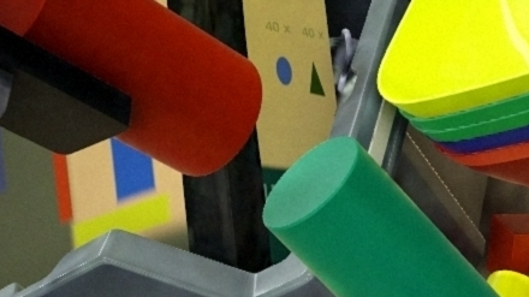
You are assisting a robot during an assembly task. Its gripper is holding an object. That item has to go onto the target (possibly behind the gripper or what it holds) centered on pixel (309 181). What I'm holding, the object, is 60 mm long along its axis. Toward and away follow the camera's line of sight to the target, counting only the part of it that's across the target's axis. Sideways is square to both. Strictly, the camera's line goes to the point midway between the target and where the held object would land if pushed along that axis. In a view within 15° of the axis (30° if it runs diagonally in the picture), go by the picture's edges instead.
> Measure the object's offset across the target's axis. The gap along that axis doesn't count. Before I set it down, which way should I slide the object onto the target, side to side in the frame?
Right
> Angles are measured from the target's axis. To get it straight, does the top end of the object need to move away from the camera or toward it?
Away
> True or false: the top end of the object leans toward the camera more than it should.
True
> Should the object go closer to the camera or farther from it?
Farther
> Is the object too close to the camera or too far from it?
Too close
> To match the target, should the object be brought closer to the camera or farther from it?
Farther
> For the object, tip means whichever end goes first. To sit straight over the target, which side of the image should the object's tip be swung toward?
Left
